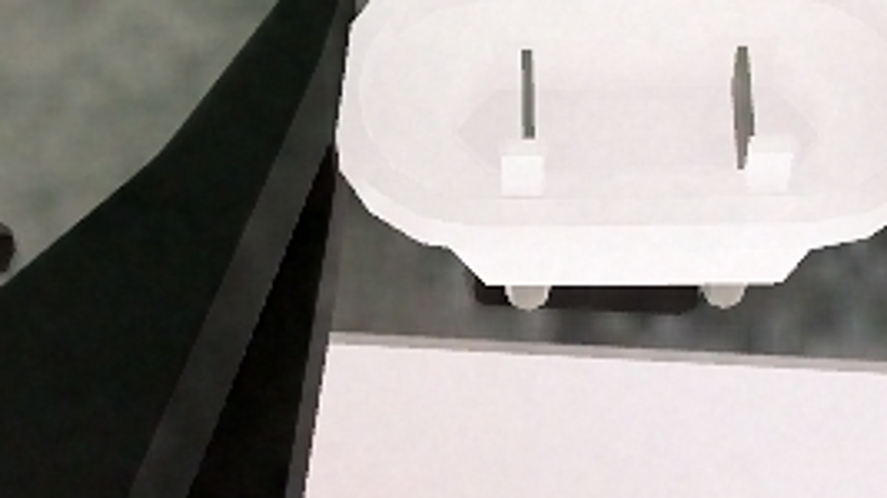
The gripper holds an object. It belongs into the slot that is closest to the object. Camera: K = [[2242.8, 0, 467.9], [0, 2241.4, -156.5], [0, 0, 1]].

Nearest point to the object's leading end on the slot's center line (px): (580, 266)
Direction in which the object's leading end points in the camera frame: [0.03, 0.58, 0.82]
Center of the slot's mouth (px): (583, 279)

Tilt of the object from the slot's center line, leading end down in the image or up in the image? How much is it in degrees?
Down, 19°

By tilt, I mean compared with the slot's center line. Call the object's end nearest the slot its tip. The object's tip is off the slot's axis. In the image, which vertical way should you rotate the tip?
Up
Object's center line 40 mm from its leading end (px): (639, 78)
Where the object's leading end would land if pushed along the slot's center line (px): (625, 307)

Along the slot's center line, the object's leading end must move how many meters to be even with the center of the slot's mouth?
Can't tell exactly from nearly end-on: about 0.006 to 0.030 m. A side view would settle it.

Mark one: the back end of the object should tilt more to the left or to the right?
left

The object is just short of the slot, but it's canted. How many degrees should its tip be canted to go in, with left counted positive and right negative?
-2°

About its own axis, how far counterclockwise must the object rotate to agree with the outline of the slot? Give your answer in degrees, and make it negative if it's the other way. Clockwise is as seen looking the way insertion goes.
-4

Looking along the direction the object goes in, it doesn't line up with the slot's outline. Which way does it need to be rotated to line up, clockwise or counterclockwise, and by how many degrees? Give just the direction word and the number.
clockwise 4

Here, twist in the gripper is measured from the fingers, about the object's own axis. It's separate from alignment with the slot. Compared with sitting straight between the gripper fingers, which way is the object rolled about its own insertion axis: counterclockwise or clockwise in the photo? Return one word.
counterclockwise
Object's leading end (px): (624, 295)
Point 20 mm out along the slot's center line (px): (578, 258)

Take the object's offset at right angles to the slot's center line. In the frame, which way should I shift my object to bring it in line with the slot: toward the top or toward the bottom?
top

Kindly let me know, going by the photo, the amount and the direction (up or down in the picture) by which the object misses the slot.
Down, 3 mm

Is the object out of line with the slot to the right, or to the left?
right

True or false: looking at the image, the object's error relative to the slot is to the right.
True
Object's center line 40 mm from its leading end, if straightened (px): (623, 249)
